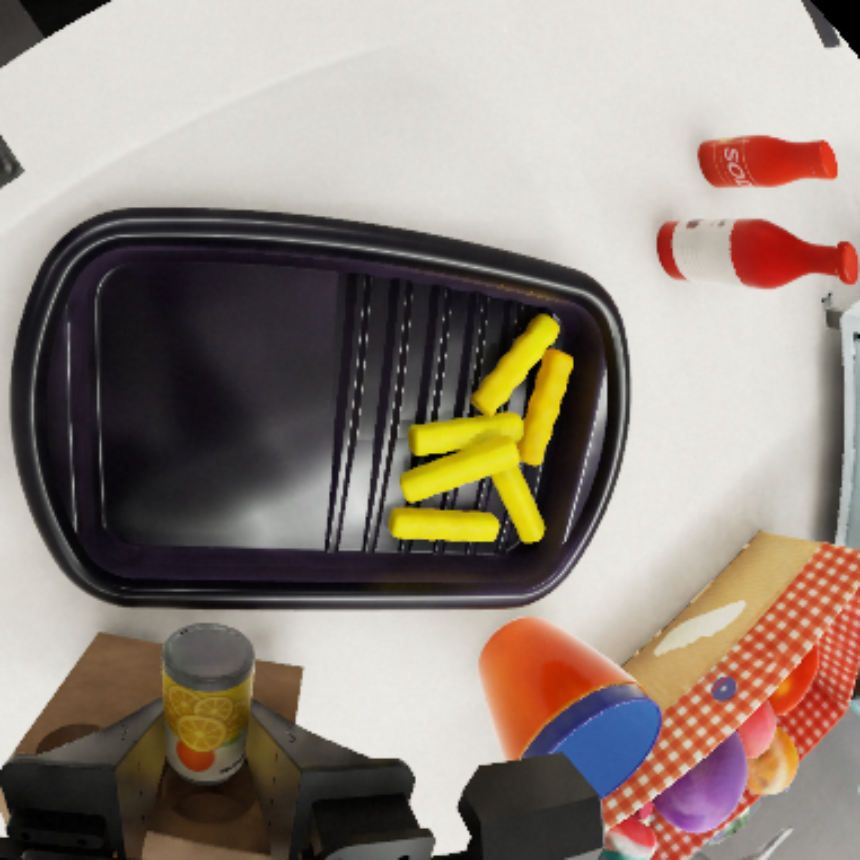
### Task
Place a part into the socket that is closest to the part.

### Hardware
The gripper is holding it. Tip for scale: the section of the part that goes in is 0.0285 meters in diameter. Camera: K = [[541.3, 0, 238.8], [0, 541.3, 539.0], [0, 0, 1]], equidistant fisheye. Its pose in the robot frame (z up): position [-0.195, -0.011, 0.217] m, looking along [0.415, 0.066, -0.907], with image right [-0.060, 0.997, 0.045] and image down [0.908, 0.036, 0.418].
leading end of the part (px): [205, 760]
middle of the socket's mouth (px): [210, 785]
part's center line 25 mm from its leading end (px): [206, 714]
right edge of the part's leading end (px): [238, 761]
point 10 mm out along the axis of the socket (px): [211, 767]
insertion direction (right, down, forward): [-0.06, 0.91, 0.41]
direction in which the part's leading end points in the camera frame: [-0.06, 0.88, 0.47]
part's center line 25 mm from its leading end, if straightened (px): [207, 711]
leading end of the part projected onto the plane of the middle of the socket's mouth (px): [205, 763]

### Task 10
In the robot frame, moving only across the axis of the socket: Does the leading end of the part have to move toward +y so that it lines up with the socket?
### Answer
yes

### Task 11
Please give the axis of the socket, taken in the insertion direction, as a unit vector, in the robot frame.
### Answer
[1.00, 0.00, 0.00]

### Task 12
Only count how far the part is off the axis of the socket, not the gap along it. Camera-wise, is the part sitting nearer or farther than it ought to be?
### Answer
farther

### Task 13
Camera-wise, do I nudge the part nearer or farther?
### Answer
nearer

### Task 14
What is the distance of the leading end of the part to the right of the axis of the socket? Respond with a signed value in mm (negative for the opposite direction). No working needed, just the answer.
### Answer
-2.0

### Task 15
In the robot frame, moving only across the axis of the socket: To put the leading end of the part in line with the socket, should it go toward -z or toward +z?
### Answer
+z

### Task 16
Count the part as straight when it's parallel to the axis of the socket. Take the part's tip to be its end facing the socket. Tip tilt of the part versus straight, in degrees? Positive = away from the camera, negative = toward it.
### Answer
+3°

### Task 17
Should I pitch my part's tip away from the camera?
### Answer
No.

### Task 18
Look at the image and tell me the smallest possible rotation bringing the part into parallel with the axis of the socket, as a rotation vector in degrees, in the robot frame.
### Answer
[0, -3, 0]

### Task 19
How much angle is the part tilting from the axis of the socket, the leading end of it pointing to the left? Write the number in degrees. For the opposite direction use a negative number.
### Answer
0
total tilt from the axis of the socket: 3°
